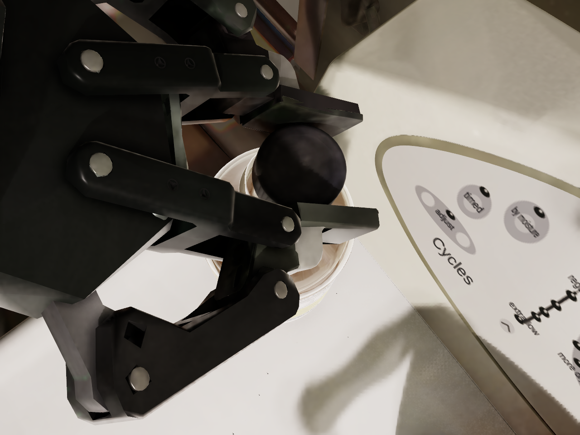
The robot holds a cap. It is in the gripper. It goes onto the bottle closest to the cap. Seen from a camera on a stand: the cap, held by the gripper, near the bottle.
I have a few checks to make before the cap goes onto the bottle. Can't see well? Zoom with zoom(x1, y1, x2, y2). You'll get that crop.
zoom(210, 80, 410, 280)
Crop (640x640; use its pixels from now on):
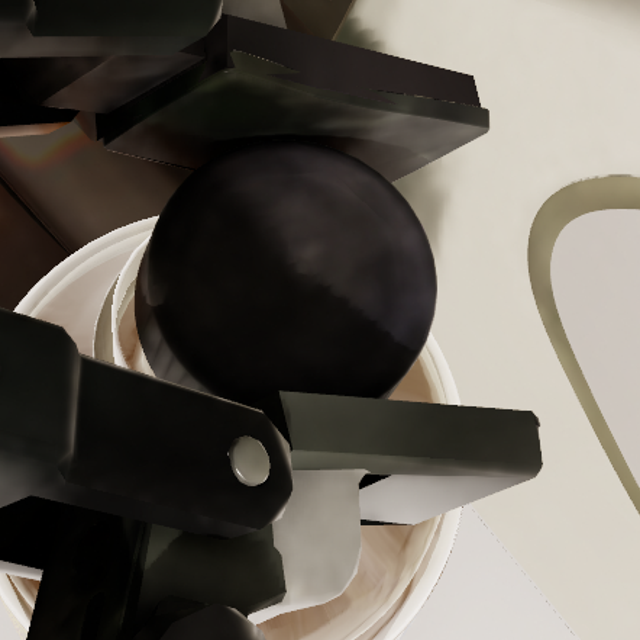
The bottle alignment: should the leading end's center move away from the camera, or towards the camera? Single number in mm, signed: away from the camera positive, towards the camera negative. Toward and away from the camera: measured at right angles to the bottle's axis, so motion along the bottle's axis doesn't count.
1
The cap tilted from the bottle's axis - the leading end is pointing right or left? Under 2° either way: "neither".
Left
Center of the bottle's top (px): (224, 311)
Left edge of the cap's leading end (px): (134, 288)
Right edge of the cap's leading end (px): (415, 328)
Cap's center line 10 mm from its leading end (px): (293, 278)
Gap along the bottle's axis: 6 mm
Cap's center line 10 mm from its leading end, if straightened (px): (280, 278)
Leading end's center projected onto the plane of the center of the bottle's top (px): (273, 325)
